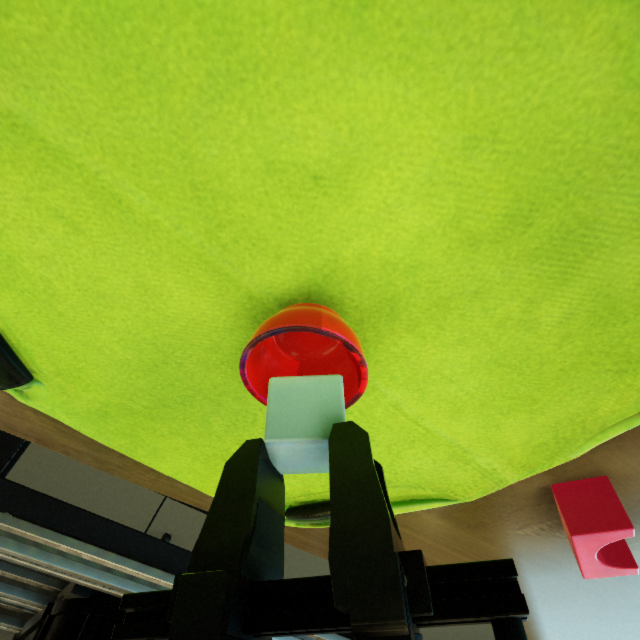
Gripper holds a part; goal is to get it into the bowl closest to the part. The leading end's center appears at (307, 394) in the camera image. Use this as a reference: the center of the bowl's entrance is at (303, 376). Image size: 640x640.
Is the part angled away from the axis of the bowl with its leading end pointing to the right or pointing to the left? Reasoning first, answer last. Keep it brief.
Leading end at (307, 394)
20 mm back along its center line: (307, 447)
If it were straight, that would be at (301, 443)
The difference has a component of 6.8 px to the right
At about 3.19 px/mm, that's 6.8 / 3.19 = 2.1 mm
Its tail end leans asin(2.1 / 20) = 6° that way, so its leading end points to the left
=> left
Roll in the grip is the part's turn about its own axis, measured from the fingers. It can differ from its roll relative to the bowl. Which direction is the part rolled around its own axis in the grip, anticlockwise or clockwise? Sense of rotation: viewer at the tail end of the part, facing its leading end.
clockwise
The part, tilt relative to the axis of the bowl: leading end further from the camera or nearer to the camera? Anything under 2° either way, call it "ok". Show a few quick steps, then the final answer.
If it were straight, the part would be seen about 49° from end-on
It's seen about 56° from end-on
Its tail end leans 56 - 49 = 7° further from the camera, so its leading end points nearer to the camera
=> nearer
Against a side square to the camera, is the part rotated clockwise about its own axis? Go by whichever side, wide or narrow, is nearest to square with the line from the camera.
no
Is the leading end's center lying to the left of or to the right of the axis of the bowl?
right
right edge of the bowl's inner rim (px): (361, 384)
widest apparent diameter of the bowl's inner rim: 116 px
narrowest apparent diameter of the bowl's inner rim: 81 px
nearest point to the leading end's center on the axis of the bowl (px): (300, 393)
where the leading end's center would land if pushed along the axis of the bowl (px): (309, 378)
